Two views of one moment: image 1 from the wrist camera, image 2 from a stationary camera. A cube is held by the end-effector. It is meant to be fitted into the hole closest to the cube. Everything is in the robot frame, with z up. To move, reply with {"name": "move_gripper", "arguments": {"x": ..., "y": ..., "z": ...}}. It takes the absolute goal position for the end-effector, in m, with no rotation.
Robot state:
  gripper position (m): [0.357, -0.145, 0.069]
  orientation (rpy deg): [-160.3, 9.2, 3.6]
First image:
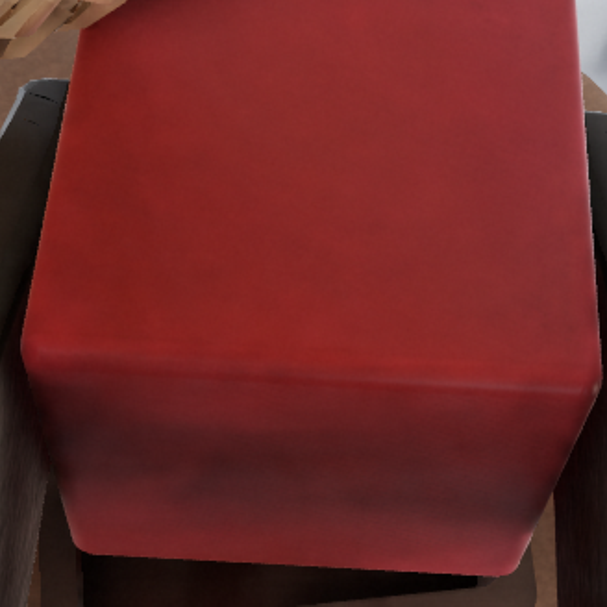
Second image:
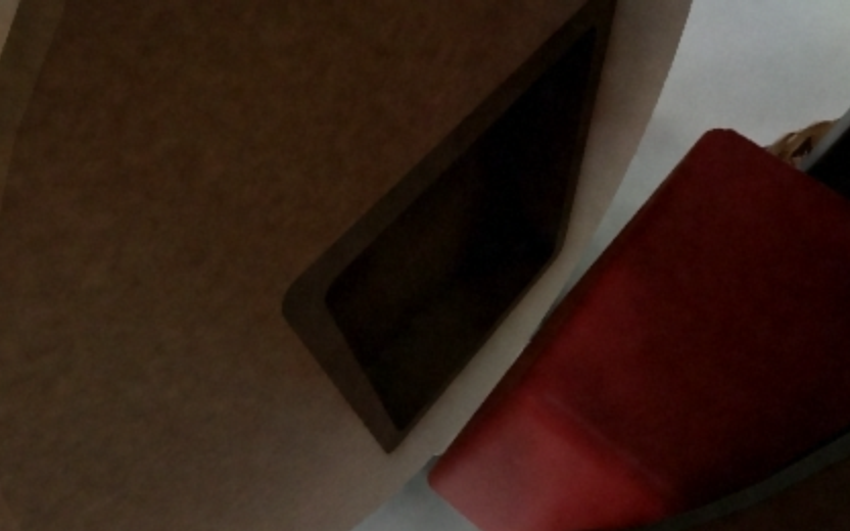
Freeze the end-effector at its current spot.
{"name": "move_gripper", "arguments": {"x": 0.357, "y": -0.145, "z": 0.069}}
